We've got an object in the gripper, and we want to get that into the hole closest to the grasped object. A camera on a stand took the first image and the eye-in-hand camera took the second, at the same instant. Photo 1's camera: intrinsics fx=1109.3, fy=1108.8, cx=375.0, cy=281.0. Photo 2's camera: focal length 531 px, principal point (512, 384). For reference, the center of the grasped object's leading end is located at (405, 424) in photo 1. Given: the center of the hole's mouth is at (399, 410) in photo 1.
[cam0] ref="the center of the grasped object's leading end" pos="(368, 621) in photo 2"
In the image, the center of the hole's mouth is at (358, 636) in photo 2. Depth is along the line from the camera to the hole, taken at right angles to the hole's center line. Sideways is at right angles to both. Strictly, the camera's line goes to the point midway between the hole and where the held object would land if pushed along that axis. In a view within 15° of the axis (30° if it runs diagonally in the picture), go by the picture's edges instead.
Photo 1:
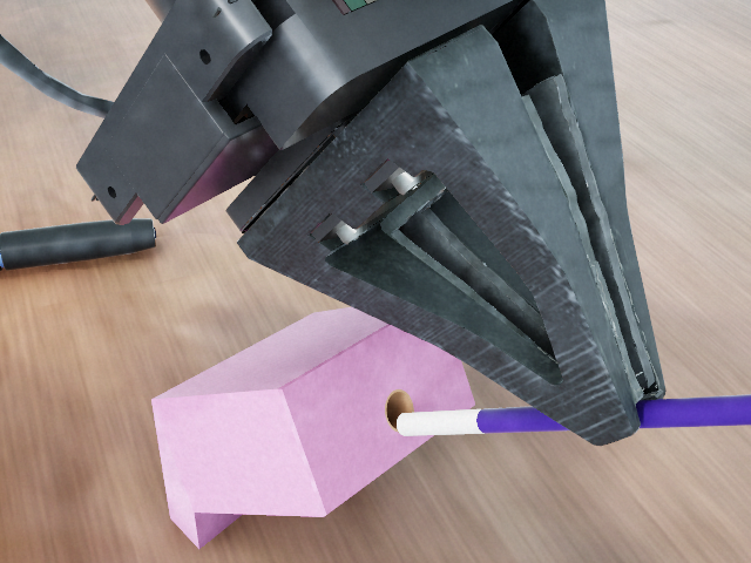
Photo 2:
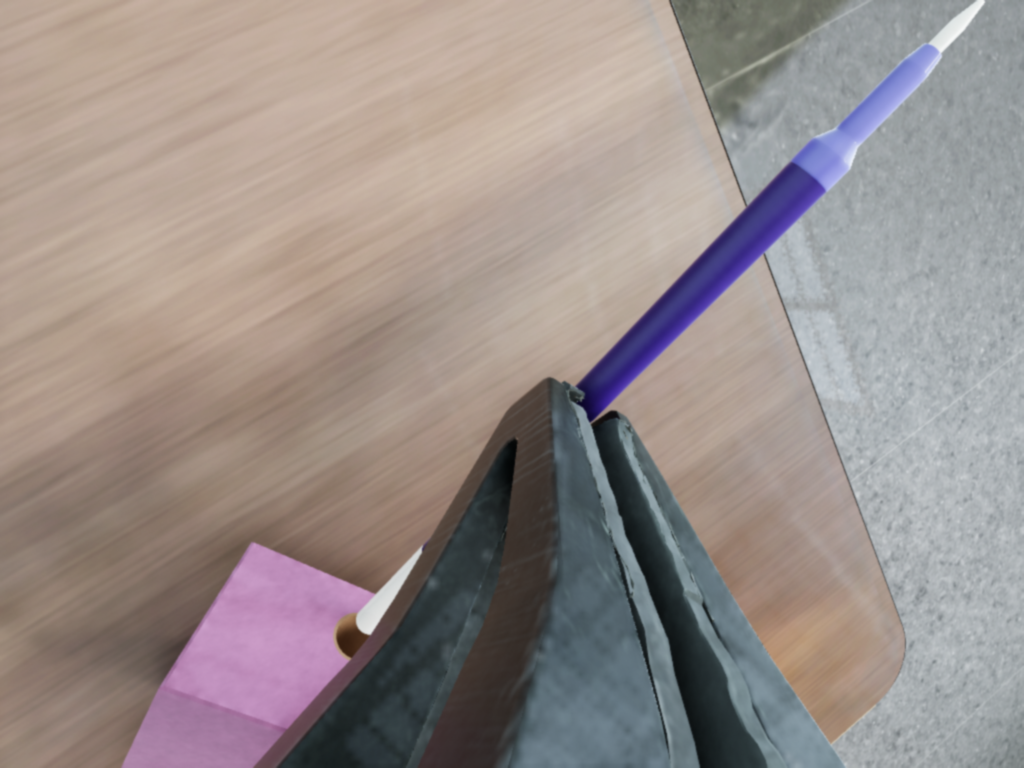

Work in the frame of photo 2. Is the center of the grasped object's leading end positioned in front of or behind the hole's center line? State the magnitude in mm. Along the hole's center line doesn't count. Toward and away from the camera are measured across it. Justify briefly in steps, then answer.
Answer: Photo 2: leading end at (368, 621), hole at (358, 636)
Photo 1: leading end at (405, 424), hole at (399, 410)
Let g be the gap along the axis, d the offset away from photo 2's camera, and s the offset to the right in photo 2
s ≈ -0.3 mm
In photo 2 it looks 3.3 mm out along the axis: 0.57 g + 0.82 d = 3.3
In photo 1 it looks 1.1 mm out along the axis: 0.74 g + 0.06 d - 0.68 s = 1.1
Solving: g = 0.9 mm, d = 3.4 mm
=> 3.4 mm behind
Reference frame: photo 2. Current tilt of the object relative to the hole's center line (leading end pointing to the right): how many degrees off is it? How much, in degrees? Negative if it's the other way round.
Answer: -5
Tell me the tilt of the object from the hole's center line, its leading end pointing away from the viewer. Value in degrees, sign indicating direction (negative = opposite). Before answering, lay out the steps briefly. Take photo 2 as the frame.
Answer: Leading end at (368, 621)
50 mm back along its center line: (512, 475)
If it were straight, that would be at (491, 457)
The difference has a component of 1.3 px toward the viewer
At about 3.48 px/mm, that's 1.3 / 3.48 = 0.4 mm
Its tail end leans asin(0.4 / 50) = 0° that way
=> 0
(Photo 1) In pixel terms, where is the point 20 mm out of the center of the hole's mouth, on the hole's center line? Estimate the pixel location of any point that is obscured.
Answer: (464, 407)
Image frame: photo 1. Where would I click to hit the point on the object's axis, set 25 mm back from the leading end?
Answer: (481, 421)
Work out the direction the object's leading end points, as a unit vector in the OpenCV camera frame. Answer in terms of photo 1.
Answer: [-0.65, 0.12, 0.75]
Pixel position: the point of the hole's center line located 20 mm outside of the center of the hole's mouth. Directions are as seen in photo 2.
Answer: (401, 579)
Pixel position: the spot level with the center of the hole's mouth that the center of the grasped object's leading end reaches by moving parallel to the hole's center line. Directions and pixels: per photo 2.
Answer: (366, 623)
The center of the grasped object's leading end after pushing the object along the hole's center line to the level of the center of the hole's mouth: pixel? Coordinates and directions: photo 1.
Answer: (402, 424)
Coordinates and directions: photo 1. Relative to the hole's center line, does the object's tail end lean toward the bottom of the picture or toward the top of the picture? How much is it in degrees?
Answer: 0°
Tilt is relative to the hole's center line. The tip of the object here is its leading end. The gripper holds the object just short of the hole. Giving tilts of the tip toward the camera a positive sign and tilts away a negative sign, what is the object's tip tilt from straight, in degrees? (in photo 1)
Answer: -5°
